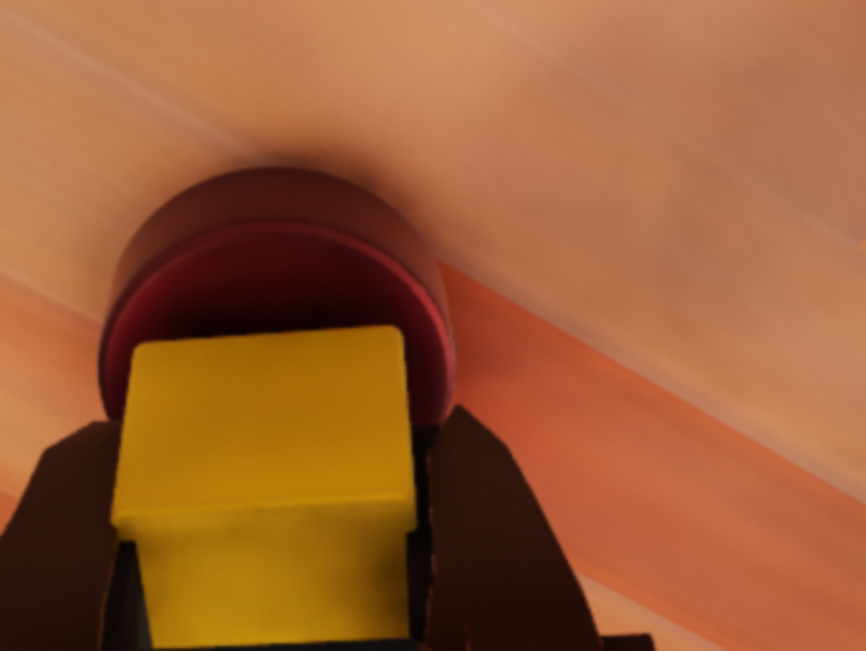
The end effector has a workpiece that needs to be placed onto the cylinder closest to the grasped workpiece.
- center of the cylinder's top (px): x=276, y=385
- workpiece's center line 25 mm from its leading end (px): x=276, y=584
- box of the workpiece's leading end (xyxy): [132, 319, 413, 529]
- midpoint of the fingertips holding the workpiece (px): x=278, y=492
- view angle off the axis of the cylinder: 33 degrees
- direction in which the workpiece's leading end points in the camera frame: [-0.01, -0.61, 0.79]
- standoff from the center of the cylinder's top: 4.7 mm
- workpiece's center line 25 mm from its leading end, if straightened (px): x=276, y=567
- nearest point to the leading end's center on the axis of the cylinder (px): x=275, y=408
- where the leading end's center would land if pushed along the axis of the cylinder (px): x=279, y=407

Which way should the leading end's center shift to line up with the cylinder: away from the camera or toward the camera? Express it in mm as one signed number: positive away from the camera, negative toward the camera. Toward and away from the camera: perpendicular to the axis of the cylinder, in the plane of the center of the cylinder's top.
-3.1

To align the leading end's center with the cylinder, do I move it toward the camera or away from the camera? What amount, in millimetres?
toward, 3.1 mm

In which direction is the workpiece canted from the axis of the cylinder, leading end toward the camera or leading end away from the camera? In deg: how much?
toward, 5 degrees

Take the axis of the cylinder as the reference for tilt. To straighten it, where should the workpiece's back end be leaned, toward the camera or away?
It should be leaned toward the camera.

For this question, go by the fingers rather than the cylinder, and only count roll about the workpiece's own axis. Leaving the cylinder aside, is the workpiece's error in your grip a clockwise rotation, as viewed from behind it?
No
